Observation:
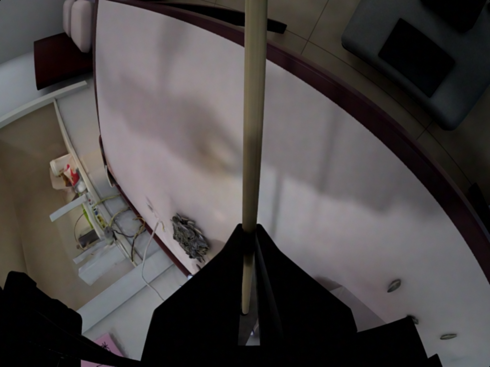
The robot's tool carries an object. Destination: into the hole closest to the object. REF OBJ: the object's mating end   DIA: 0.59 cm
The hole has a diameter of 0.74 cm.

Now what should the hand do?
Tilt the object's tail end 5 degrees to the right and 4 degrees nearer to the camera, pivoting on its leading end. Move the object 1 mm to the left and 3 mm further from the camera. Then push it straight in.
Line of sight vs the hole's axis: 17 degrees
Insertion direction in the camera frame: [-0.09, 0.78, 0.63]
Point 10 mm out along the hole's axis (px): (244,309)
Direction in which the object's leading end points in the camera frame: [-0.02, 0.84, 0.55]
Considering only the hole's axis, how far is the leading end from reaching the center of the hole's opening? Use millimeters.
Can't tell exactly from this far: about 4 to 27 mm. A closer look would help.
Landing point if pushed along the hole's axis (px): (244,314)
